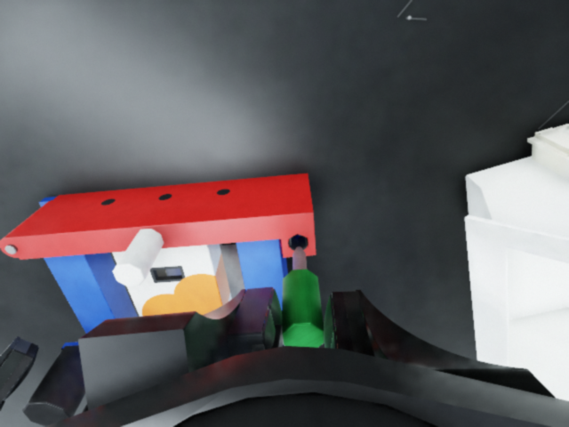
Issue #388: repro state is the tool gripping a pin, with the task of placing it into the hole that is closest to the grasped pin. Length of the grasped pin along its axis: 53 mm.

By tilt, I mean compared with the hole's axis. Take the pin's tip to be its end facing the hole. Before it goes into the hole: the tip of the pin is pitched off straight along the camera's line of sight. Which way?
Away from the lens

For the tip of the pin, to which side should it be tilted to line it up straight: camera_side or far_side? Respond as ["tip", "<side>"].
["tip", "camera_side"]

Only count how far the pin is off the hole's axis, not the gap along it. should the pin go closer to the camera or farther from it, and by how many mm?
closer to the camera, 2 mm
